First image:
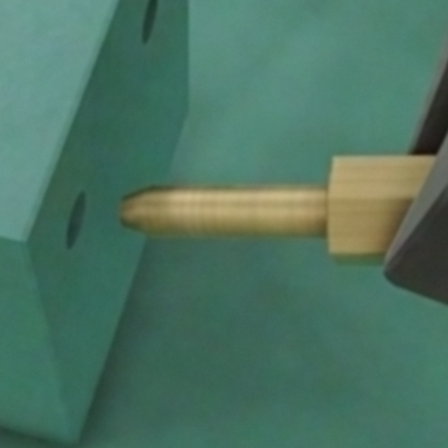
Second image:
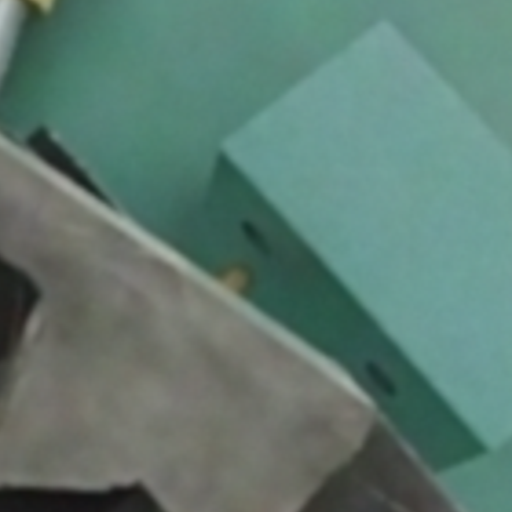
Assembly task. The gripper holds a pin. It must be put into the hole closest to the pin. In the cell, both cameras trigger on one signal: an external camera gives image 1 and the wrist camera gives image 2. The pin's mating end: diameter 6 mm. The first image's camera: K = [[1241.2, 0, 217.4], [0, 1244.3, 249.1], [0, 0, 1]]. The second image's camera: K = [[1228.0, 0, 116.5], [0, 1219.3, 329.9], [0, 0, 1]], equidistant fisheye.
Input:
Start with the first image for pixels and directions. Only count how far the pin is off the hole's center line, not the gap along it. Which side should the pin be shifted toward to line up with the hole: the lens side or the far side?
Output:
the lens side

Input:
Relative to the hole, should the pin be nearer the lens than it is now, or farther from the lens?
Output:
Nearer

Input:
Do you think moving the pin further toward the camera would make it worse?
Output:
No

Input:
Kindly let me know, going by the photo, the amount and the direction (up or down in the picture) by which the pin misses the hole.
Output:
Up, 2.3 mm

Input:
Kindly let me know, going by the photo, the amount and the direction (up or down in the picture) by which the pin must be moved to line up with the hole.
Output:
Down, 2.3 mm

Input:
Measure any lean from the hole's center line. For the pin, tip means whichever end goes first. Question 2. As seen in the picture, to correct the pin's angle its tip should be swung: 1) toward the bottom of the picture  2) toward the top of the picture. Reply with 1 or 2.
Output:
2

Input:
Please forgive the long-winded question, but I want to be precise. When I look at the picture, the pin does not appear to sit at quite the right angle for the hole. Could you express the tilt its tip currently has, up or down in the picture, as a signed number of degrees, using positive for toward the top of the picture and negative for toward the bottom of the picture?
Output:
-13.1°

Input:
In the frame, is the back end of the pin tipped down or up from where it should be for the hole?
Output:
up

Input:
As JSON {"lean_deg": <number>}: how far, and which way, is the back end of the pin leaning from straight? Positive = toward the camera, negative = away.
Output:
{"lean_deg": 8.9}

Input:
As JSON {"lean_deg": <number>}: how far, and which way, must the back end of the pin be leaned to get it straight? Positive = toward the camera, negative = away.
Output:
{"lean_deg": -8.9}
